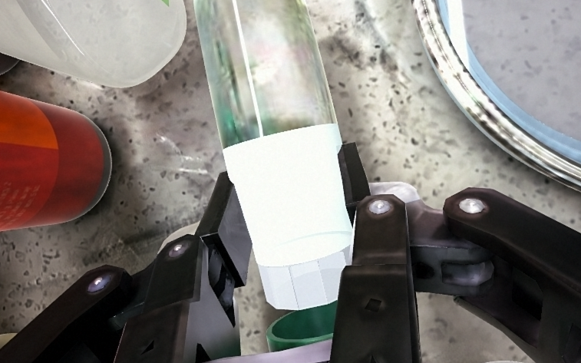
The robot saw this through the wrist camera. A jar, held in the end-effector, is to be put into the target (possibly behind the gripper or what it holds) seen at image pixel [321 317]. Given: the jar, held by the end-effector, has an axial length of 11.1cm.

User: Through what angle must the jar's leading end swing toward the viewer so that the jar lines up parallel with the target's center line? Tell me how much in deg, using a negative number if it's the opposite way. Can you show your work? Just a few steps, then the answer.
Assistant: Leading end at x=315, y=285
50 mm back along its center line: x=283, y=152
If it were straight, that would be at x=284, y=154
The difference has a component of 3.6 px toward the viewer
At about 0.49 px/mm, that's 3.6 / 0.49 = 7.3 mm
Its back end leans asin(7.3 / 50) = 8° that way, so its leading end points away from the viewer
Final answer: +8
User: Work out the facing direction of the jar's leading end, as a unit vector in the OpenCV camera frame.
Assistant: [0.23, 0.97, 0.04]
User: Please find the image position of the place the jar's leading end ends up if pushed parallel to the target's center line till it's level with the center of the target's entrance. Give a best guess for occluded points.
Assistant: x=323, y=320
